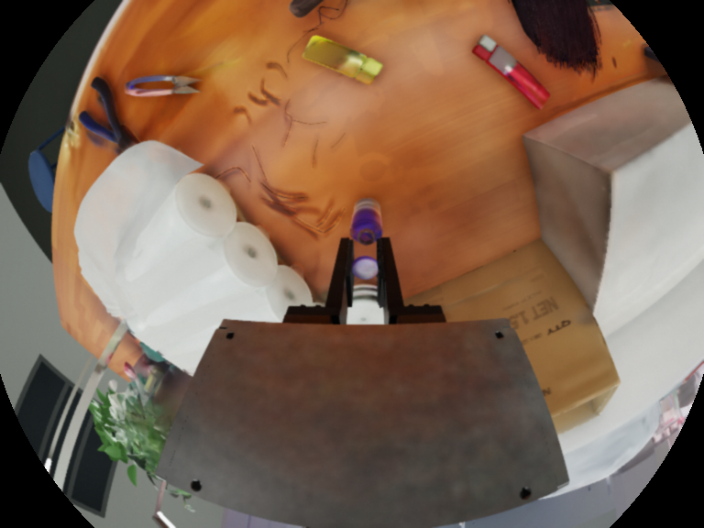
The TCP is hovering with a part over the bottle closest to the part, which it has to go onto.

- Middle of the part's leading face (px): (365, 264)
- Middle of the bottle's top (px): (366, 238)
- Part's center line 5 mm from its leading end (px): (365, 269)
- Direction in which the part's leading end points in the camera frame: [0.05, -0.56, 0.83]
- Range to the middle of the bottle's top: 19.3 cm
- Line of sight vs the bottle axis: 34°
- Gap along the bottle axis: 25.7 mm
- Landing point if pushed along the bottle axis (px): (366, 243)
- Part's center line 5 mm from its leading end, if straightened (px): (365, 269)
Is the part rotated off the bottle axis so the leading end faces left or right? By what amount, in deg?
1° left
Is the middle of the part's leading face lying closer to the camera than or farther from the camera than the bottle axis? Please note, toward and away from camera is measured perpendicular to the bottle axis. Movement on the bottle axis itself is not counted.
Farther
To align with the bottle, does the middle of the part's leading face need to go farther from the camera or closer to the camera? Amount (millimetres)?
4.6 mm closer
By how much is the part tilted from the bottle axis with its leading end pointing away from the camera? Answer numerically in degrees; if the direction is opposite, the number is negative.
+6
